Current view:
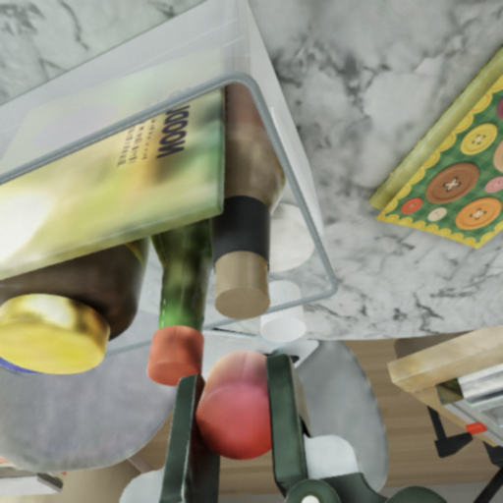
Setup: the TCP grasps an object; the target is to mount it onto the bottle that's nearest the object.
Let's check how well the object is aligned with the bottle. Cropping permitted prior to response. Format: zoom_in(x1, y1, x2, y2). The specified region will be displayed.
zoom_in(110, 223, 390, 503)
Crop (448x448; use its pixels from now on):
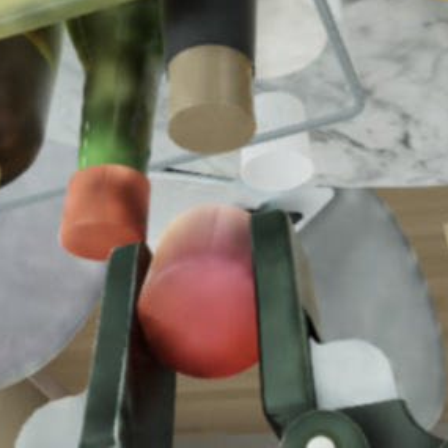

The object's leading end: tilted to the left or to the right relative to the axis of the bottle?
right

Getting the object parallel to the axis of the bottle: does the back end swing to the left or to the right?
right

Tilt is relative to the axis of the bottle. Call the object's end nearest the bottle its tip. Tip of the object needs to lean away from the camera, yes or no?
No

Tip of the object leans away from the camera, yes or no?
Yes
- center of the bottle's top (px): (211,130)
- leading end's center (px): (217,258)
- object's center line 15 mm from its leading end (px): (210,306)
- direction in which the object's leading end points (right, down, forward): [0.06, -0.26, 0.96]
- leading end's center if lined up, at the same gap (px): (213,259)
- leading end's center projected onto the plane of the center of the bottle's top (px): (214,129)
